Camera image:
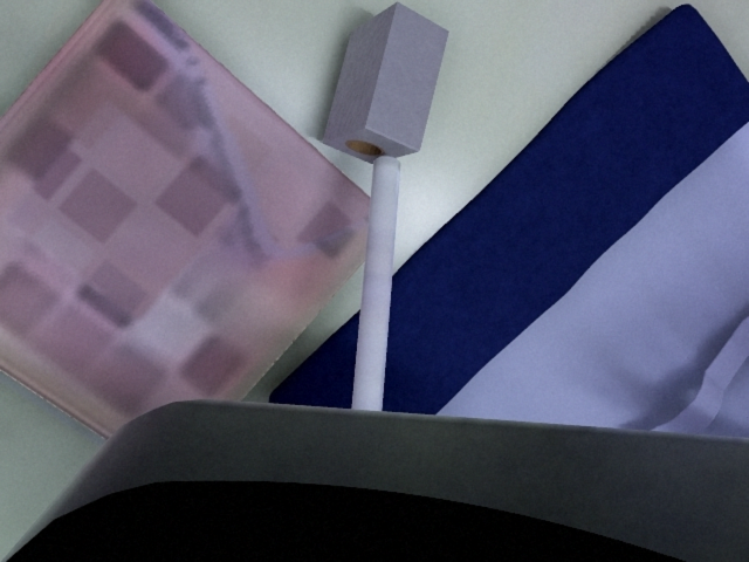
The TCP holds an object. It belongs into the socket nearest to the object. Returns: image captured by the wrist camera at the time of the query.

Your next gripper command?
Tilt the object's back end 8 degrees left and 9 degrees away from the camera, pivoting on its leading end. Move the object 0.7 cm left and 0.4 cm away from the camera. Then guide it straight in.

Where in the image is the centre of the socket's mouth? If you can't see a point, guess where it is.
(365, 148)

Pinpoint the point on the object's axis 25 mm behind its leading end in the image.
(380, 248)

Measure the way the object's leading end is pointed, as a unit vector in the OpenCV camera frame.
[0.08, -0.96, 0.25]

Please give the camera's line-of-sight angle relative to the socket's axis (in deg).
73

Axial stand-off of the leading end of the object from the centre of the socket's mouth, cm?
0.3 cm

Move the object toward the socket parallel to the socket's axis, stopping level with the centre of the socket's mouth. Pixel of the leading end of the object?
(390, 149)
